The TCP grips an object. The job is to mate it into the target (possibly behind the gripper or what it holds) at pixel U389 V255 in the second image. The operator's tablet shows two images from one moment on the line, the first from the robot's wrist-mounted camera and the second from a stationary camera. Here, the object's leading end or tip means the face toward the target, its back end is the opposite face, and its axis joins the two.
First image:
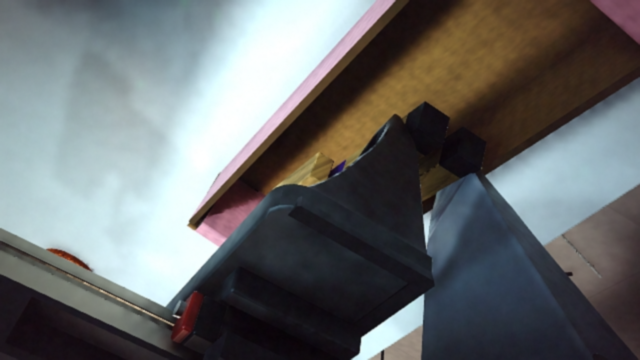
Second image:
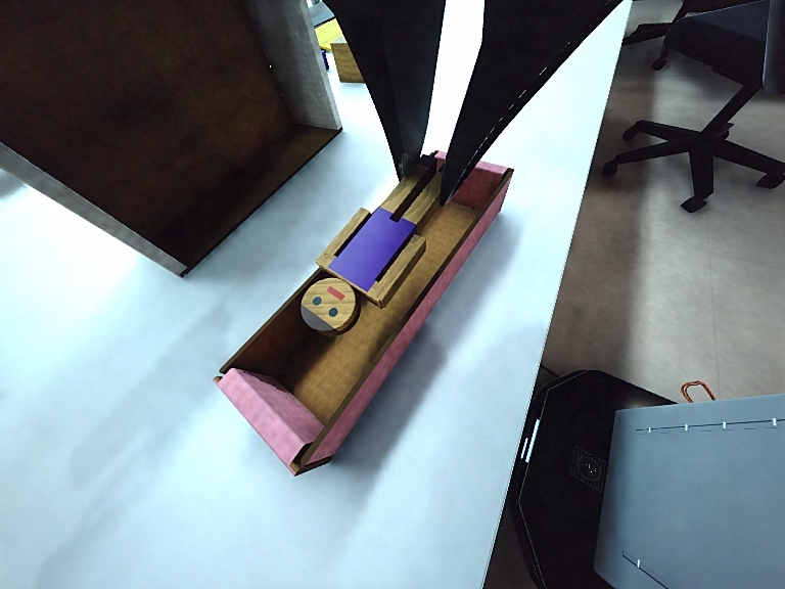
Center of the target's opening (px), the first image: (365, 160)
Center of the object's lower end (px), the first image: (354, 188)
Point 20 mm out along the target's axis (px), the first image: (346, 206)
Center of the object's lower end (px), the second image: (385, 245)
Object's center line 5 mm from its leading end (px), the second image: (384, 239)
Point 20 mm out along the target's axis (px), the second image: (383, 225)
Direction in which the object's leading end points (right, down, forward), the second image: [0.11, 0.36, 0.93]
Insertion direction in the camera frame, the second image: [0.13, 0.50, 0.86]
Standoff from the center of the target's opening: 10.2 mm
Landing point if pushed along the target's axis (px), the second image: (388, 259)
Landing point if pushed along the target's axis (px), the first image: (363, 165)
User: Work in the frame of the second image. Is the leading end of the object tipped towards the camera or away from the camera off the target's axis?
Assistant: Away
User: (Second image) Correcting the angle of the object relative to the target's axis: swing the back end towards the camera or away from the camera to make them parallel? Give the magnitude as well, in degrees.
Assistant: 9° away
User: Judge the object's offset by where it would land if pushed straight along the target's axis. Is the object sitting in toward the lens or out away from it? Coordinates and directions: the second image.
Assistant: in
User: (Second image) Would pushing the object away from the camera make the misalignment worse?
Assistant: No
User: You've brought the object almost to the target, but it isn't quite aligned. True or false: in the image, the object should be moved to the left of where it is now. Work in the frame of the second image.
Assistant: False
